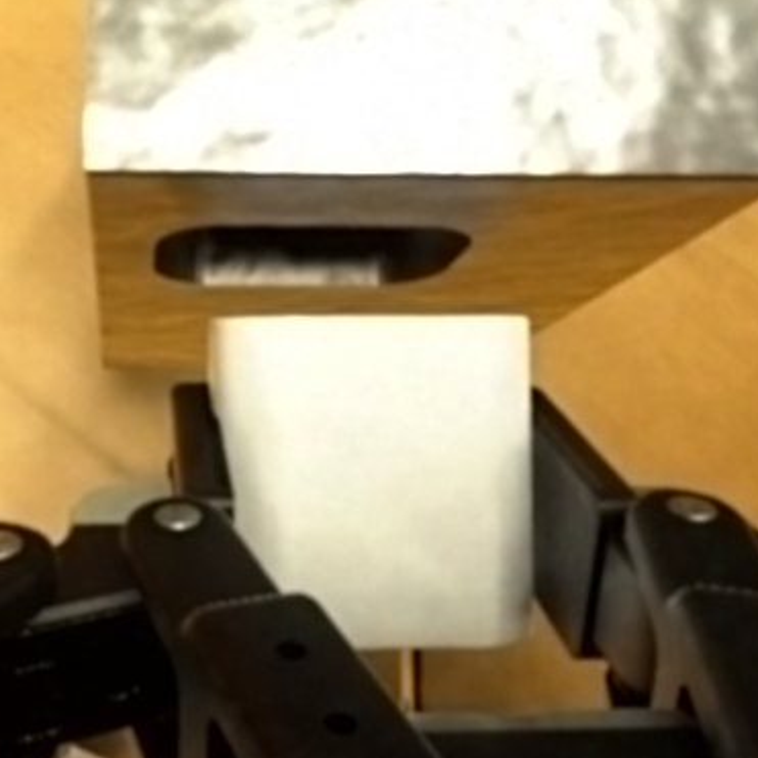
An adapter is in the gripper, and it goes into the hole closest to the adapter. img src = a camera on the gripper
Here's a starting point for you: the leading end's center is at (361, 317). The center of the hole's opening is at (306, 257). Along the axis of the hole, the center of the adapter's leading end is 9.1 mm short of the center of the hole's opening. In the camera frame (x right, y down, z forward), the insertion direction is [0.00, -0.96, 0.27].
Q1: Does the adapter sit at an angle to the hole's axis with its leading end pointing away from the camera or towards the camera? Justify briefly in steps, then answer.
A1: If it were straight, the adapter would be seen about 77° from end-on
It's seen about 90° from end-on
Its rear end leans 90 - 77 = 13° away from the camera, so its leading end points towards the camera
So: towards
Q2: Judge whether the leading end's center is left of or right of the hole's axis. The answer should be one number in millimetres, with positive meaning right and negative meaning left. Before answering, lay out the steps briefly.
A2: Leading end at (361, 317), hole at (306, 257)
Gap along the axis ≈ 9.1 mm
Pushed straight in, it lands at (358, 255)
Its miss has a component of 51.6 px right
Scale that way ≈ 7.11 px/mm
Offset = 51.6 / 7.11 = 7.3 mm
So: 7.3
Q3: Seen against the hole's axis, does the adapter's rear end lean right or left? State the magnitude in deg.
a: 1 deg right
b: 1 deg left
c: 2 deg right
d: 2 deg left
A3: d
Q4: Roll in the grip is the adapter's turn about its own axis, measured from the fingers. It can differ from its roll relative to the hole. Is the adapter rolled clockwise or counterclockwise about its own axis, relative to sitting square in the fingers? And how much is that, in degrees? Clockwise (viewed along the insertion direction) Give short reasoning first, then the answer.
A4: Across its leading end, its midline runs from (210, 318) to (512, 317)
Square in the fingers, that would run from (210, 318) to (511, 317)
So it's rolled about 1° counterclockwise
So: counterclockwise, 1 deg
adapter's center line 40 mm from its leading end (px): (364, 607)
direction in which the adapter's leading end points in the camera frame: [0.00, -1.00, 0.04]
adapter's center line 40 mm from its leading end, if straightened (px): (378, 617)
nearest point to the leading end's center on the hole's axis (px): (309, 320)
